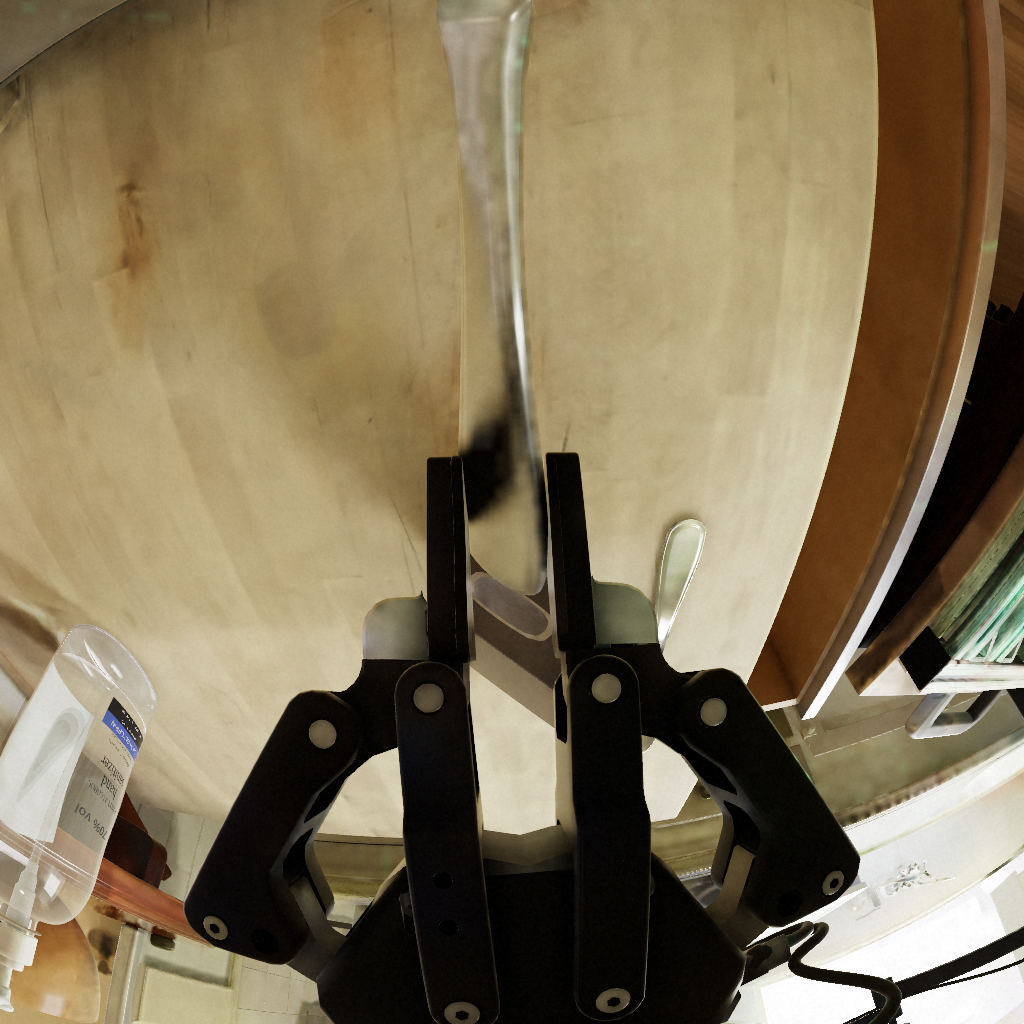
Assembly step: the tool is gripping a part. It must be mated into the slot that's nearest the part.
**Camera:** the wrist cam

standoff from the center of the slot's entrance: 29.6 mm
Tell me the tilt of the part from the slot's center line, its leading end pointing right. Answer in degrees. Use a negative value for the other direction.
-1
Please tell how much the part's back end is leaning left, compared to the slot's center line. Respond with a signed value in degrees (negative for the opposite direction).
-1
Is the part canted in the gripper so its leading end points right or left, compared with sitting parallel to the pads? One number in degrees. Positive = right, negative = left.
2
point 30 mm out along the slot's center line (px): (504,557)
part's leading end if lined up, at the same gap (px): (504,558)
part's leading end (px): (505,578)
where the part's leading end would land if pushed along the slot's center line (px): (510,622)
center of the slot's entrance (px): (509,605)
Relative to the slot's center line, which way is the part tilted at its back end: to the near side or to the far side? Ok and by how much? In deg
0°
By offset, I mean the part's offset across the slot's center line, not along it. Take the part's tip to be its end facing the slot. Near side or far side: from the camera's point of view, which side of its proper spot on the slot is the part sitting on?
Near side
